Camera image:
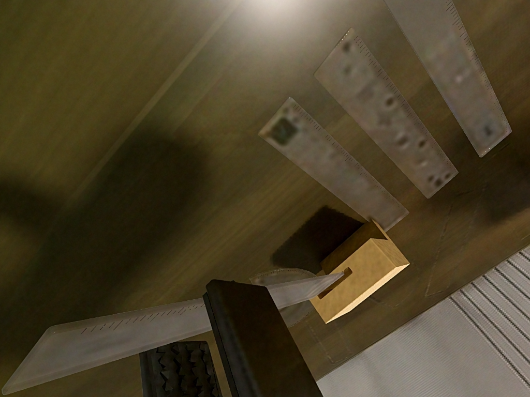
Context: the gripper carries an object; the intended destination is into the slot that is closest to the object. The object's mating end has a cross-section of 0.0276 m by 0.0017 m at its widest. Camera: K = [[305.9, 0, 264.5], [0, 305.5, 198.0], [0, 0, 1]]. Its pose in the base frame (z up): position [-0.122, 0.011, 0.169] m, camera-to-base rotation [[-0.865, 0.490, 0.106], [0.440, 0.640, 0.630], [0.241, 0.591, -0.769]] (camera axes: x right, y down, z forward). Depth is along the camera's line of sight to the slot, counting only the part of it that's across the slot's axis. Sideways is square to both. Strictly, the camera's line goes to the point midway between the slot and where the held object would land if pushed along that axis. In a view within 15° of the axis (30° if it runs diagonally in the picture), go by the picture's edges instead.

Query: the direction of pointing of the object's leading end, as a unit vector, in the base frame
[-0.34, 0.84, -0.41]
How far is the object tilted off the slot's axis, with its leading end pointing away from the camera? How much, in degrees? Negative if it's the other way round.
-1
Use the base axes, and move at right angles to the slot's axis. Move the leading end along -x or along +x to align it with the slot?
+x
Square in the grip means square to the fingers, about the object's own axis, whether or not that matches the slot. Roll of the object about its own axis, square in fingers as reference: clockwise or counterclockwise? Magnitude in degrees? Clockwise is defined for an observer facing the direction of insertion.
Clockwise, 1°
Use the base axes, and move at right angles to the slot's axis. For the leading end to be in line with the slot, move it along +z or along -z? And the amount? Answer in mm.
-z, 0.8 mm
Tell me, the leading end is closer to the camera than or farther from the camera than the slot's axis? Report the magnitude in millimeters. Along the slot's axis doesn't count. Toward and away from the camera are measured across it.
Closer, 1.9 mm
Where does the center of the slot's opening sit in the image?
(334, 283)
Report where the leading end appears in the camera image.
(328, 285)
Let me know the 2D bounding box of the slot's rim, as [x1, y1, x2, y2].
[316, 266, 353, 299]
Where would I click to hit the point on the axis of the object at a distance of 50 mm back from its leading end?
(288, 295)
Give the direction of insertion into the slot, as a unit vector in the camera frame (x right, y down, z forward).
[0.55, 0.13, 0.82]
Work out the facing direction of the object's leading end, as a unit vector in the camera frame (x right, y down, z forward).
[0.57, 0.13, 0.81]
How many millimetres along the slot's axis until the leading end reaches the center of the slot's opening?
14.9 mm
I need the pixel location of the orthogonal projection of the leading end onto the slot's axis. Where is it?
(325, 285)
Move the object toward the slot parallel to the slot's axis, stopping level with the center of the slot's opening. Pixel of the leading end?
(336, 283)
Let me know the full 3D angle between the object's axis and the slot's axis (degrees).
1°
